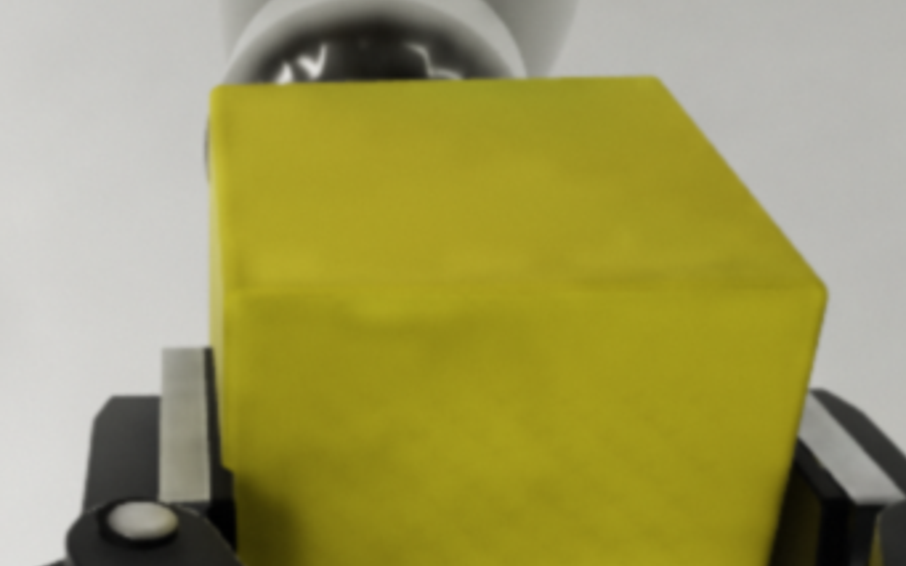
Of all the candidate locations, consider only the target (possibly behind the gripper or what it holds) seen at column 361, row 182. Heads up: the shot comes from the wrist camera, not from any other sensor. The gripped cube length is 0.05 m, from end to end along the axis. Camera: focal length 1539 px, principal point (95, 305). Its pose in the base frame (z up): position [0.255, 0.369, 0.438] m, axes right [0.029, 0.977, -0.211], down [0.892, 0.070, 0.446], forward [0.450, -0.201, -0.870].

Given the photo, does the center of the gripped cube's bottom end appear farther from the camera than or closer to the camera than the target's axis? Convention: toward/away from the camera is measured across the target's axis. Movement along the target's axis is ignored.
farther

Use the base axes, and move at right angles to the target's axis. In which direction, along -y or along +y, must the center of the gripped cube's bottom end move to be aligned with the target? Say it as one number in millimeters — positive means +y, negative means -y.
-7.9

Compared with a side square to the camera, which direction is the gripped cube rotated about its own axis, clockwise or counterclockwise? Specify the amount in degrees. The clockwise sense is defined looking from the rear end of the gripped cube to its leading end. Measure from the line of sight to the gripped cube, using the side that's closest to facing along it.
19° clockwise

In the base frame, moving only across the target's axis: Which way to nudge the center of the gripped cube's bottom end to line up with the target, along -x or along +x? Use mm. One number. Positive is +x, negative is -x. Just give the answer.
-4.2

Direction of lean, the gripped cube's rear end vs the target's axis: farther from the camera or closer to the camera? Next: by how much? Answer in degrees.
1° farther

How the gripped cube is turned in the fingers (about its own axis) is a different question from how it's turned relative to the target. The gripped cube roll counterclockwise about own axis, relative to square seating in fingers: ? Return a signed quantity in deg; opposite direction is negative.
0

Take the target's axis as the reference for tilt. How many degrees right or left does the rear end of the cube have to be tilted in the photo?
10° left.

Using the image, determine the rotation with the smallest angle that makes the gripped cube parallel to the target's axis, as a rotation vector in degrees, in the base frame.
[10, -2, 0]

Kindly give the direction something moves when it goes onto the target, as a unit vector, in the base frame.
[0.00, 0.00, -1.00]
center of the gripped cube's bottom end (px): (418, 273)
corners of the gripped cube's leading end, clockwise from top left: (208, 80), (661, 71), (606, 446), (208, 449)
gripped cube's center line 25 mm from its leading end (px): (453, 384)
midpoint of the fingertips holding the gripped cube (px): (438, 424)
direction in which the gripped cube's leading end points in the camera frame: [0.04, -0.48, 0.88]

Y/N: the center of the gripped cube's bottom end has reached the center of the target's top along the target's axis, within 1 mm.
no
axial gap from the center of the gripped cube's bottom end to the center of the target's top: 17.1 mm
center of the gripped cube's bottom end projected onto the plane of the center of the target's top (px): (422, 216)
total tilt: 10°
